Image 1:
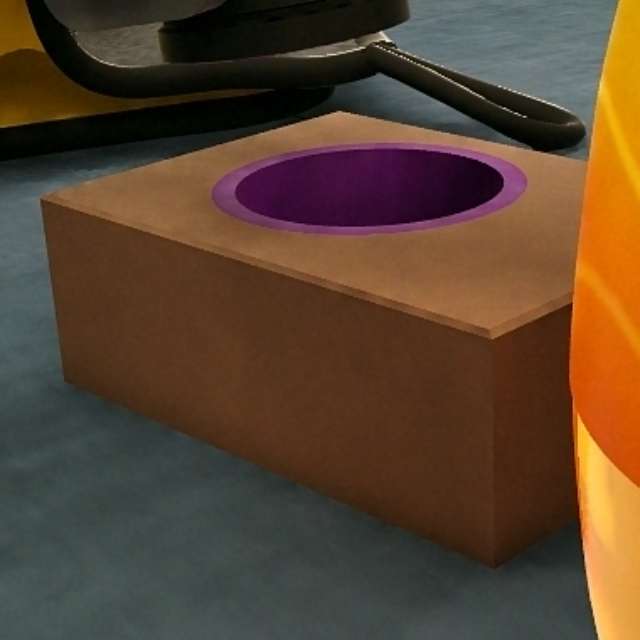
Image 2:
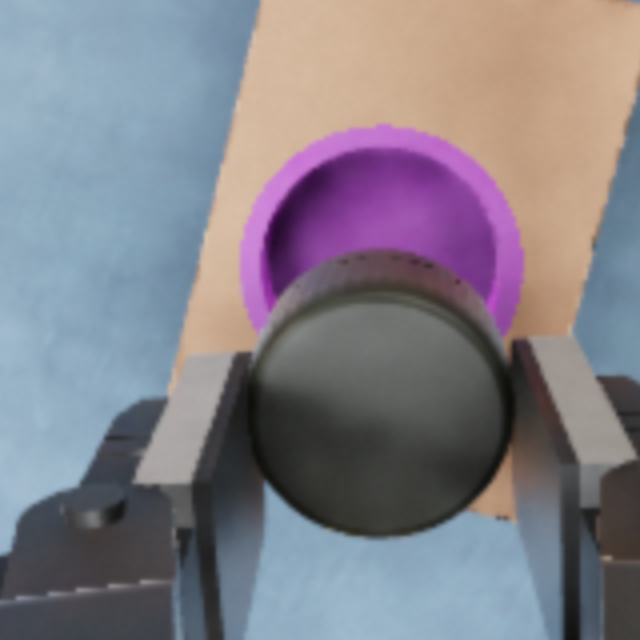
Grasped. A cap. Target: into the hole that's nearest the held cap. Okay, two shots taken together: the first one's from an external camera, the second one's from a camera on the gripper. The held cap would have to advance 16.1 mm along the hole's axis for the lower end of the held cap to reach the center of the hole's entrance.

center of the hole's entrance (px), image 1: (369, 184)
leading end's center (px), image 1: (287, 39)
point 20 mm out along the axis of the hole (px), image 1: (361, 10)
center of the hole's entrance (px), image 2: (381, 268)
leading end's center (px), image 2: (380, 367)
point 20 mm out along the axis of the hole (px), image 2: (379, 286)
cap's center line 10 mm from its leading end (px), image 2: (379, 396)
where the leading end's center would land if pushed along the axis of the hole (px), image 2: (381, 345)
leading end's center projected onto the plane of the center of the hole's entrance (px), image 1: (296, 175)
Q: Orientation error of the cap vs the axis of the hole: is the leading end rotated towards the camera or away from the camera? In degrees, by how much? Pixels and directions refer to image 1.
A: 5 deg towards
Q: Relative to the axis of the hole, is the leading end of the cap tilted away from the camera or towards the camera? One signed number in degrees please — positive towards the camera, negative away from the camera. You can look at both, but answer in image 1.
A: 5
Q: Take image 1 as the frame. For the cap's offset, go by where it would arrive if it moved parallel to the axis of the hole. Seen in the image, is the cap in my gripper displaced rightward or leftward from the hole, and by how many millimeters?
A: Leftward, 8.5 mm
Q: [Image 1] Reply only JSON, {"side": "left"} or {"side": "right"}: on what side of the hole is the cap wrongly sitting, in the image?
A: {"side": "left"}
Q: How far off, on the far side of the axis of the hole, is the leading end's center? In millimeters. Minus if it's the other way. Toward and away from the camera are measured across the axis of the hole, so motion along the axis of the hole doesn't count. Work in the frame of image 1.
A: 5.4
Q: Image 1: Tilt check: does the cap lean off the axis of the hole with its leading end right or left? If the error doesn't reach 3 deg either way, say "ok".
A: right
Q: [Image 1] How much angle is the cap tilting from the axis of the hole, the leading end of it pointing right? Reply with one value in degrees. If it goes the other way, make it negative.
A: 7
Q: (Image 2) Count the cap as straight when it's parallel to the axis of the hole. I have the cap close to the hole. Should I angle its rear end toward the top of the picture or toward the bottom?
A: Top
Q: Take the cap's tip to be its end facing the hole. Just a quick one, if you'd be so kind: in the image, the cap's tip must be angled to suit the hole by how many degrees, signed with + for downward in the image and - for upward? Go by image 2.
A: +8°
